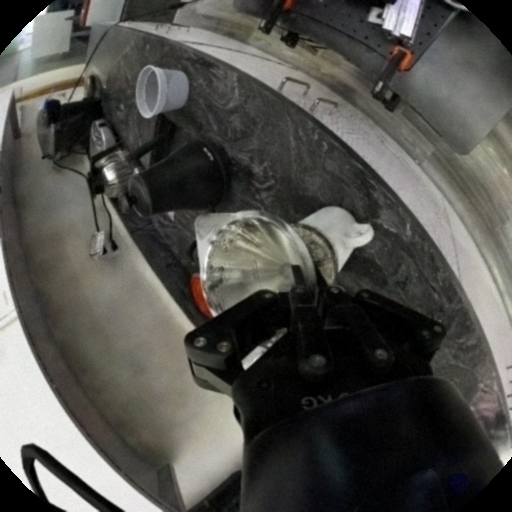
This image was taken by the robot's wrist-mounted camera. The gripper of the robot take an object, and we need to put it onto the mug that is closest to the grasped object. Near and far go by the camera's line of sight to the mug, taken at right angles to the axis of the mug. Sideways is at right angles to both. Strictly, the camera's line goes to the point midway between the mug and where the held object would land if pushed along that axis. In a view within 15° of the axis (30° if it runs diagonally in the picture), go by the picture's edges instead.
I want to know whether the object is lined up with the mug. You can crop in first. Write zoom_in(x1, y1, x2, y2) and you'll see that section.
zoom_in(210, 170, 410, 370)
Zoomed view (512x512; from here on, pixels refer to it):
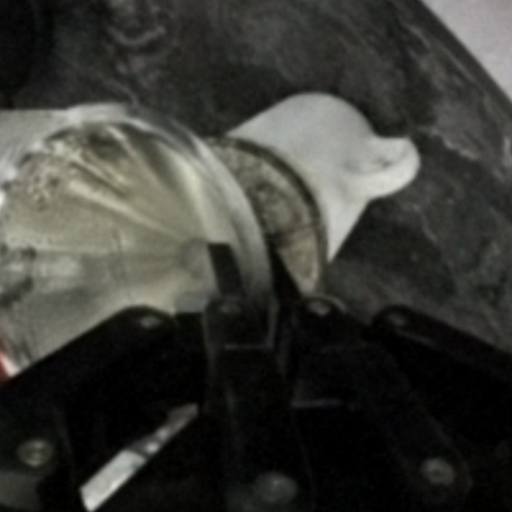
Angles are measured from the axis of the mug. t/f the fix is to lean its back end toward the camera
false
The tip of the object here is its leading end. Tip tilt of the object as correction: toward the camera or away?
As correction, the tip should be tilted 24° toward the camera.
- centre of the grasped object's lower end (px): (211, 255)
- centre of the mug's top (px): (252, 220)
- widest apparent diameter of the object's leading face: 235 px
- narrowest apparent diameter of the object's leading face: 214 px
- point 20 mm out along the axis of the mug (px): (231, 240)
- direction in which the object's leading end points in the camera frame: [0.55, -0.05, 0.83]
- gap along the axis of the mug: 34.3 mm
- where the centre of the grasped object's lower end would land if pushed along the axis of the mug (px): (250, 218)
